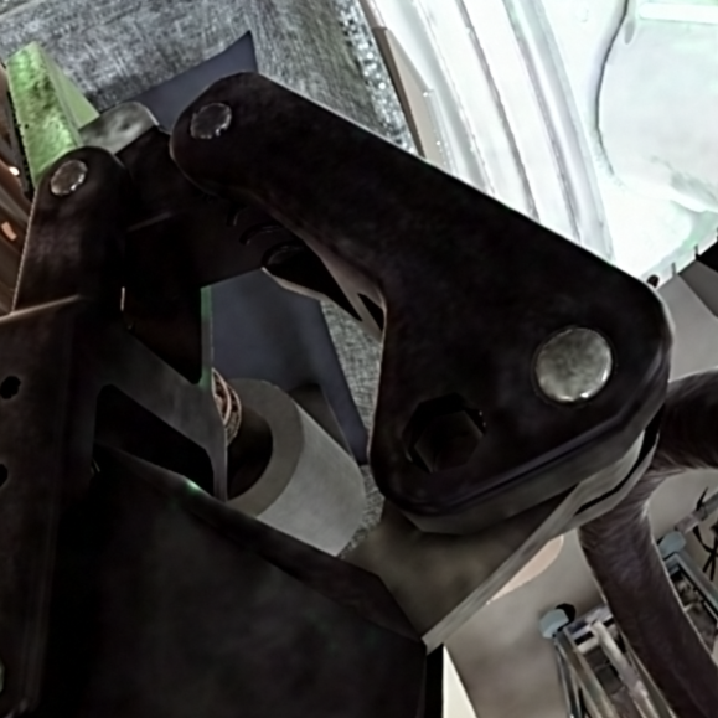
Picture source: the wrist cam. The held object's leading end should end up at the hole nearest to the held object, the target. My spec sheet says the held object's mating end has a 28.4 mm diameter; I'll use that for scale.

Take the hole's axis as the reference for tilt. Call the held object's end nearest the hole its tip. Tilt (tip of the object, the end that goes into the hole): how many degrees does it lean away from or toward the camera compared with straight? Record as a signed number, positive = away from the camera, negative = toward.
6°
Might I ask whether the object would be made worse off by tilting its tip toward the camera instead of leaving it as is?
No
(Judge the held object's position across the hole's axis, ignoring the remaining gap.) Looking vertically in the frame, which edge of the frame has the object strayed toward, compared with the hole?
The top edge
